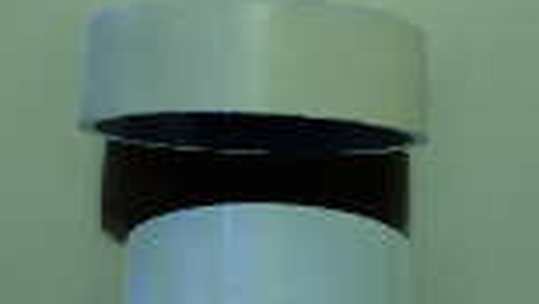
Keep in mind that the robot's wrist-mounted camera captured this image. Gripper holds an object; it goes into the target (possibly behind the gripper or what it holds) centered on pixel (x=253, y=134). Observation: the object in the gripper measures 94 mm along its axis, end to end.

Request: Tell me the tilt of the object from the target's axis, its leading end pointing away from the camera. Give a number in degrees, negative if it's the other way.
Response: +13.3
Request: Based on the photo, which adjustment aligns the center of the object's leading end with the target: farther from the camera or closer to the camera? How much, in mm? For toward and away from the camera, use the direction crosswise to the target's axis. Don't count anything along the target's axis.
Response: Can't tell exactly from this view: somewhere between 12 mm closer and 2 mm farther. A closer look or another angle would help.
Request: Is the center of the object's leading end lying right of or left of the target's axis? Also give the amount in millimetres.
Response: 2 mm right
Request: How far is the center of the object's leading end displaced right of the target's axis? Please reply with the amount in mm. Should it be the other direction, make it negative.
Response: +2
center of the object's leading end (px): (268, 247)
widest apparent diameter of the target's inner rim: 320 px
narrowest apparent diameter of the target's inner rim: 37 px
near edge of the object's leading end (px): (270, 203)
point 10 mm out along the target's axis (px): (249, 229)
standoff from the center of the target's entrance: 12 mm
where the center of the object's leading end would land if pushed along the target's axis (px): (272, 137)
